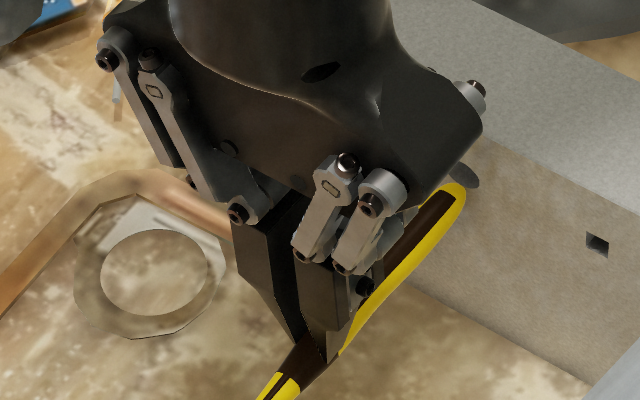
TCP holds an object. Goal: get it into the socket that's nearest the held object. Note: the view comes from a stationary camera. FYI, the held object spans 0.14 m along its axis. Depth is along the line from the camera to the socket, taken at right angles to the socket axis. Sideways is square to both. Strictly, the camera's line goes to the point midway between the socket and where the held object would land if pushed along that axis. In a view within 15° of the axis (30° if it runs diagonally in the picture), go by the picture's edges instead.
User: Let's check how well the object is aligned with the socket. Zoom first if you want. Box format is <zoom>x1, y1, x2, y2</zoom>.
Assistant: <zoom>360, 150, 520, 310</zoom>
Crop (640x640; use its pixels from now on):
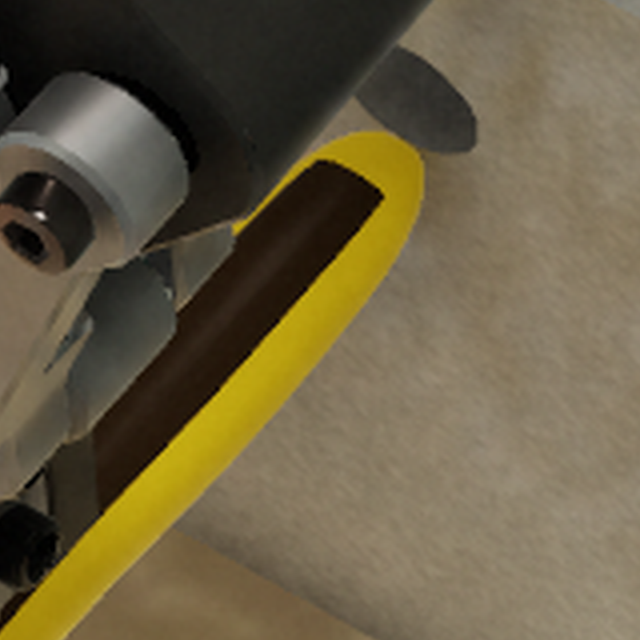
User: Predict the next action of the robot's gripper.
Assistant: Move the object 2.1 mm to the left and 4.6 mm nearer to the camera. Then slide it straight in.
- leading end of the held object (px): (399, 148)
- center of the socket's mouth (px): (406, 95)
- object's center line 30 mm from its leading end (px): (150, 431)
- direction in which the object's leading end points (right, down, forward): [0.60, -0.66, 0.45]
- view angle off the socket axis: 59°
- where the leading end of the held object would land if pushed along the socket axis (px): (406, 139)
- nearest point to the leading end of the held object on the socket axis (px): (399, 103)
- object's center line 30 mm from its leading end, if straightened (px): (154, 428)
